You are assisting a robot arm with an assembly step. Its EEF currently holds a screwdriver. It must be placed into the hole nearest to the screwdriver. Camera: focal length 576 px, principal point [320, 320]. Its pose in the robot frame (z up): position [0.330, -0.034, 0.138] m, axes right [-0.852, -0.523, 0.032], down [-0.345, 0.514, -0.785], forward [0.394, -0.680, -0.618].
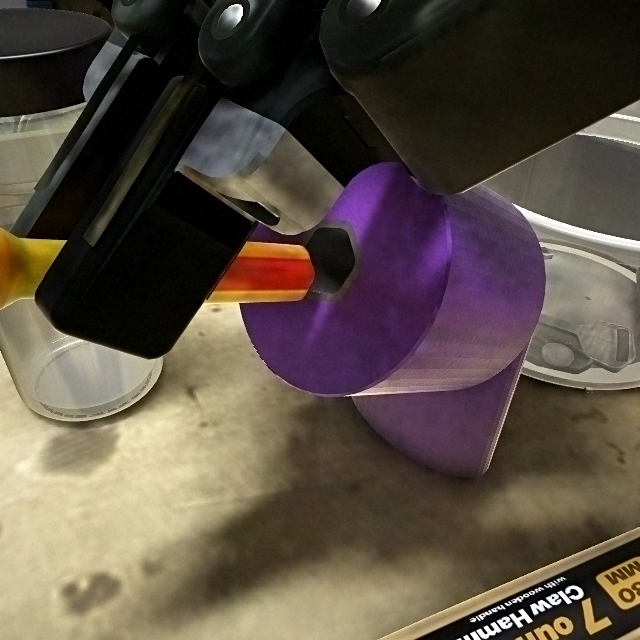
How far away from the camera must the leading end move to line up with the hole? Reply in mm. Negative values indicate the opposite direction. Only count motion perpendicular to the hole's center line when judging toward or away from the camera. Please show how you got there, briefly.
Leading end at [296, 272], hole at [326, 260]
Gap along the axis ≈ 3.5 mm
Pushed straight in, it lands at [307, 274]
Its miss has a component of 15.2 px away from the camera
Scale that way ≈ 3.68 px/mm
Offset = 15.2 / 3.68 = 4.1 mm
Answer: -4.1

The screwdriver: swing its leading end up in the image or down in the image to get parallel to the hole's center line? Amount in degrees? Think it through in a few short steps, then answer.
Leading end at [296, 272]
50 mm back along its center line: [40, 268]
If it were straight, that would be at [48, 224]
The difference has a component of 45.6 px down in the image
At about 7.28 px/mm, that's 45.6 / 7.28 = 6.3 mm
Its back end leans asin(6.3 / 50) = 7° that way, so its leading end points up in the image
Answer: Down, 7 deg

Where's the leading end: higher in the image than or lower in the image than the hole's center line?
Lower

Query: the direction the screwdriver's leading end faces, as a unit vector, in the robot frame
[-0.28, -0.88, -0.39]

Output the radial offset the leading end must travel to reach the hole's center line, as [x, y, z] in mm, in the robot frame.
[-3.5, -1.3, 4.0]

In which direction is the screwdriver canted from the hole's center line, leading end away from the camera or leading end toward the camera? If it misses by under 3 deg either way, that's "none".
none

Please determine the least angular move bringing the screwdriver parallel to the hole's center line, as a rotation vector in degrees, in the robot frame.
[7, -2, -1]
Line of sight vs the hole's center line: 41 deg
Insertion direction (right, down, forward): [0.64, 0.07, 0.76]
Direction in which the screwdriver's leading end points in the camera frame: [0.68, -0.05, 0.73]
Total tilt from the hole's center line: 7 deg
